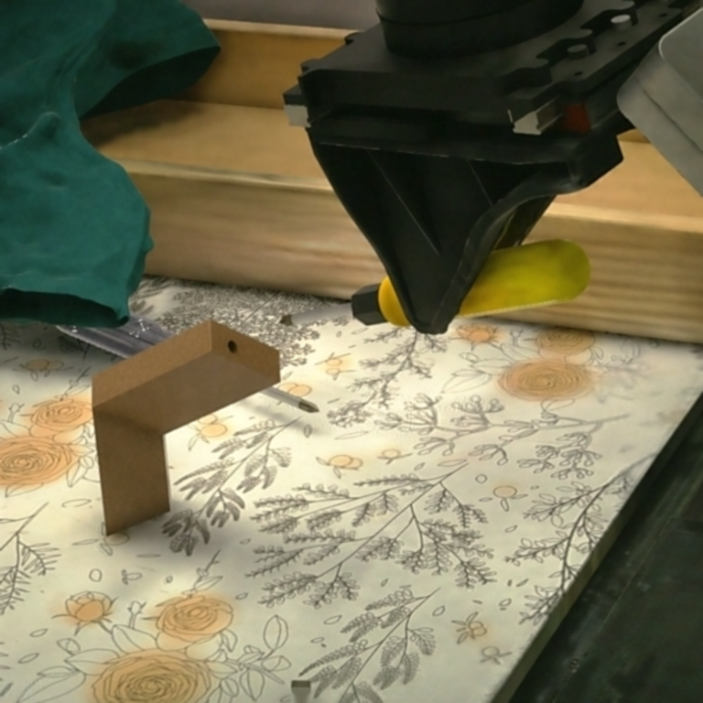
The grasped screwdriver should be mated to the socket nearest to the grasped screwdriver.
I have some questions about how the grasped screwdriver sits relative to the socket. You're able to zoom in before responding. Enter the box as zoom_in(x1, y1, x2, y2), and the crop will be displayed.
zoom_in(180, 240, 360, 420)
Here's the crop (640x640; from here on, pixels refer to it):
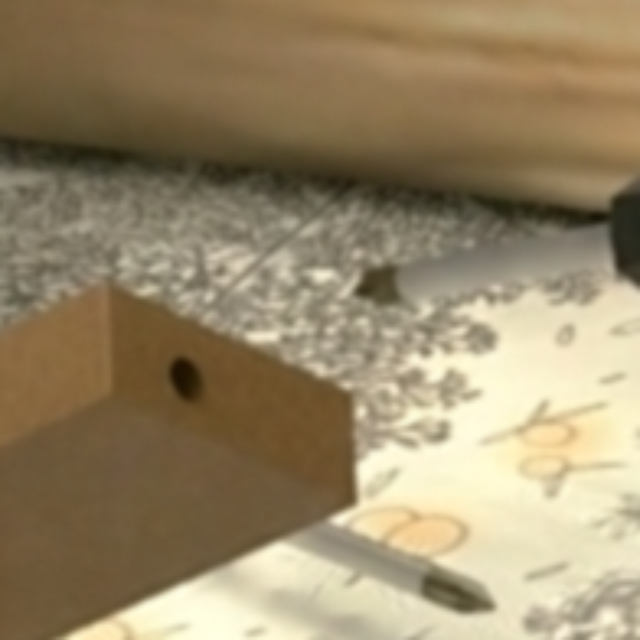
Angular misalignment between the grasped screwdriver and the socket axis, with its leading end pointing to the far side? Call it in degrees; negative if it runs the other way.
17
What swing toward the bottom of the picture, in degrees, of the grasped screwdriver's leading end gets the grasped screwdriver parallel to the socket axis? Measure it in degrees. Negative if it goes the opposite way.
9
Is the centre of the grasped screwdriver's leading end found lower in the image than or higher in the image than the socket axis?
higher
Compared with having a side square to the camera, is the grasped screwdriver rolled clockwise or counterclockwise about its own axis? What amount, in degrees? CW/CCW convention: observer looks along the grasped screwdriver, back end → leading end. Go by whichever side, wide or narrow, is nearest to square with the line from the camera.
Unclear from this view: somewhere between 45° clockwise and 13° clockwise. A closer look or another angle would help.
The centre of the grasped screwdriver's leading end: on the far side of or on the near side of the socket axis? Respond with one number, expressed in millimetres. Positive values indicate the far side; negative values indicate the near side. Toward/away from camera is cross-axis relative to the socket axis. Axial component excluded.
2.5
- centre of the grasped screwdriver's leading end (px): [356, 291]
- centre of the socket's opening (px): [187, 380]
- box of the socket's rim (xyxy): [169, 356, 204, 403]
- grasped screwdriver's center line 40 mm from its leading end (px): [616, 243]
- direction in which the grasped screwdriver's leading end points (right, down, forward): [-0.63, 0.10, 0.77]
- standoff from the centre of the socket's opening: 21.6 mm
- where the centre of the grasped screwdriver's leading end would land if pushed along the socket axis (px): [197, 366]
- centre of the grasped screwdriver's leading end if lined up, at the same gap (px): [346, 305]
